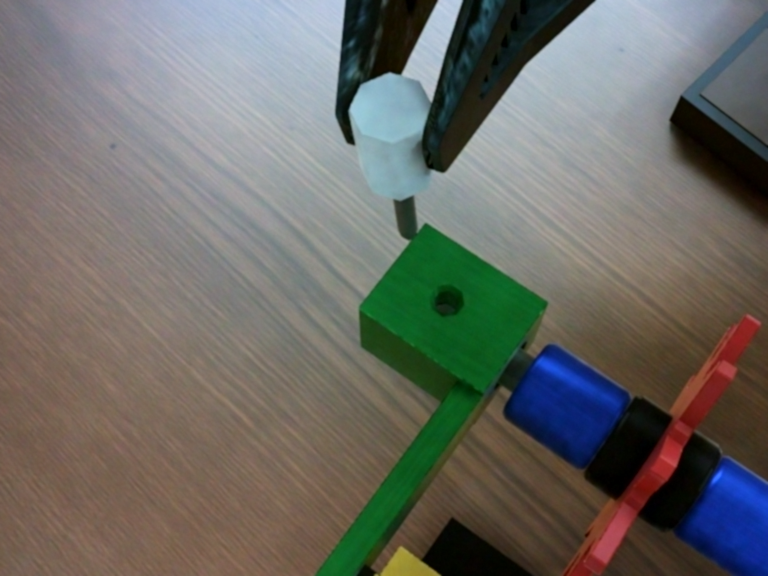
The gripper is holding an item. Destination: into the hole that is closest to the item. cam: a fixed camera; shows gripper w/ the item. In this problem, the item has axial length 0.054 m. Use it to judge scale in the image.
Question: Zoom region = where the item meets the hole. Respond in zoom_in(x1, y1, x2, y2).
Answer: zoom_in(300, 110, 520, 330)
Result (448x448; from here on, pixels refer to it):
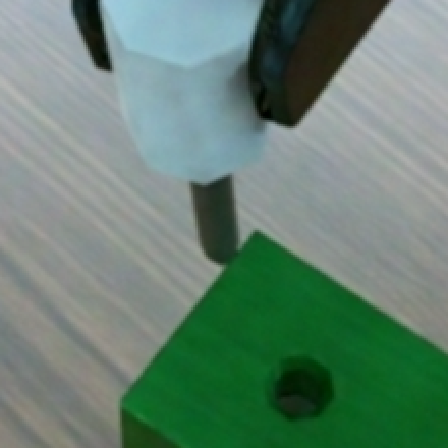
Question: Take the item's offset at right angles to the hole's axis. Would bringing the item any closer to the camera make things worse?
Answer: No
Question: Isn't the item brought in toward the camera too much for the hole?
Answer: No
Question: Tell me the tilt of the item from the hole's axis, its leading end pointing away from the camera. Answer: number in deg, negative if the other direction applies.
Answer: 0
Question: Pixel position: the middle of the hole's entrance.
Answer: (298, 387)
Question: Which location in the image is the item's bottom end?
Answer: (222, 259)
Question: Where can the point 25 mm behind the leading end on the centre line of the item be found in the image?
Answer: (206, 151)
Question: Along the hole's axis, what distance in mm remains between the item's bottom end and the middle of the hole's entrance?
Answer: 20 mm
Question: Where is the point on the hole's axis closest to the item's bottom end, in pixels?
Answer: (308, 320)
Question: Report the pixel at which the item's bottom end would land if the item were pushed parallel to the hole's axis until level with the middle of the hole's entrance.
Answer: (218, 329)
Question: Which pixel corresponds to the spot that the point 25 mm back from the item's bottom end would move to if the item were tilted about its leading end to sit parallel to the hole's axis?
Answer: (228, 154)
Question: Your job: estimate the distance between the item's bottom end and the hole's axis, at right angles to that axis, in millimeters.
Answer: 12
